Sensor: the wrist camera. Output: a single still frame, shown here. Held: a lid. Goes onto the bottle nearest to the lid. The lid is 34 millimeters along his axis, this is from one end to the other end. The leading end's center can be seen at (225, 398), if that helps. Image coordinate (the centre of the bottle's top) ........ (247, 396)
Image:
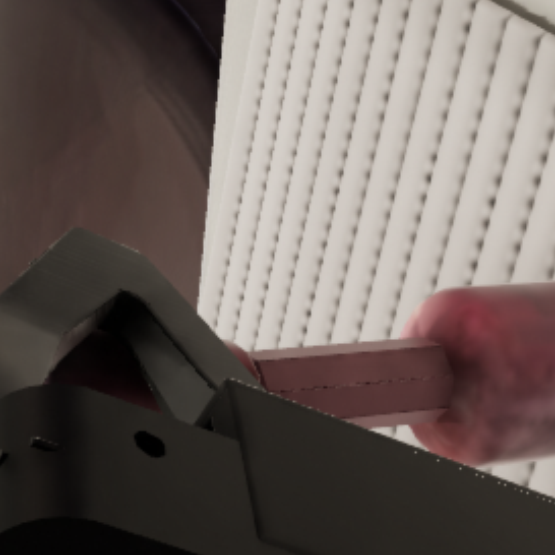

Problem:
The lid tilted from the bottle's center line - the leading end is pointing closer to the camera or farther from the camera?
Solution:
Farther

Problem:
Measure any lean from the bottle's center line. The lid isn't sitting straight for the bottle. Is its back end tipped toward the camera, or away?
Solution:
Toward

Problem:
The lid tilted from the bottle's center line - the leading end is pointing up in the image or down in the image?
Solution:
Down

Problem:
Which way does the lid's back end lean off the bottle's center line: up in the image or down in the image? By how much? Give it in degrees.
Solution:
Up, 9°

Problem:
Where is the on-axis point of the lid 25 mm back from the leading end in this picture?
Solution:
(74, 382)

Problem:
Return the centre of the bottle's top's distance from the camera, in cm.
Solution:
21.2 cm

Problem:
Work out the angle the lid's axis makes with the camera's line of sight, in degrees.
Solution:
51°

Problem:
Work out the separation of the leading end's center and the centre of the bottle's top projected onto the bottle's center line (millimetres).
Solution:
3.4 mm

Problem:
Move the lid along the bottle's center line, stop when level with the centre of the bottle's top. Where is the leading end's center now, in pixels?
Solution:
(247, 396)

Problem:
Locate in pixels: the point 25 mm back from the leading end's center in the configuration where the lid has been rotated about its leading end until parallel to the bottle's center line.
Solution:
(56, 415)
